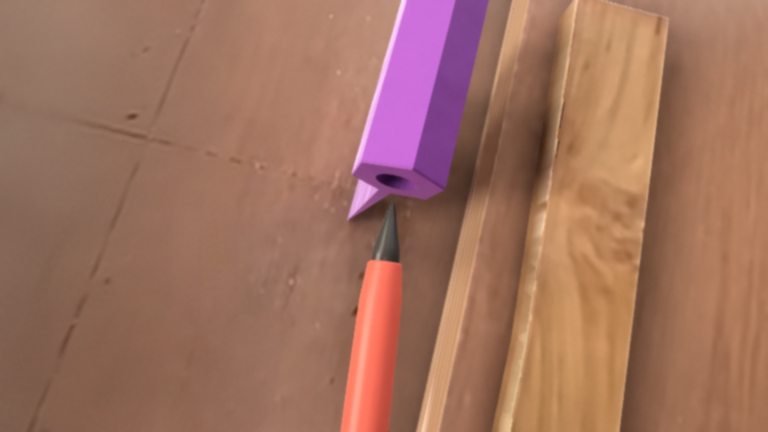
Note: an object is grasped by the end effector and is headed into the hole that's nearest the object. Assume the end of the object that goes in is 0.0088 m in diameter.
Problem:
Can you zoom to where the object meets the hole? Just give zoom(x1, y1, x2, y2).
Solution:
zoom(310, 140, 520, 350)
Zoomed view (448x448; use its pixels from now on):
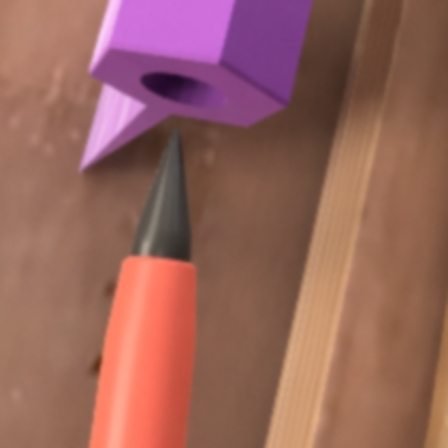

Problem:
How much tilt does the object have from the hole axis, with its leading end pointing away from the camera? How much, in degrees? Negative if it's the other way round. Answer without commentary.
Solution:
1

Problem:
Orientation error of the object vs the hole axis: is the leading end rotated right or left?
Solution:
Left

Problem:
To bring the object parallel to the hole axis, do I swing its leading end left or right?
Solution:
Right

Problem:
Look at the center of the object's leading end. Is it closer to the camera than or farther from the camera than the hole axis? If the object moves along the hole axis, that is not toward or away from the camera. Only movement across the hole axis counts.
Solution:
Closer

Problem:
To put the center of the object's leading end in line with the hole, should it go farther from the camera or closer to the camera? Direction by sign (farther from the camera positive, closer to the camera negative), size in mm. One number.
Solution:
2.5
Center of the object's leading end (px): (176, 129)
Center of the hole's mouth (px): (183, 90)
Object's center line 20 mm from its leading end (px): (152, 327)
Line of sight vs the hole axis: 73°
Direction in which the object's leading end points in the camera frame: [0.12, -0.97, 0.22]
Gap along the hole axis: 5.0 mm
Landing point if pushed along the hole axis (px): (188, 84)
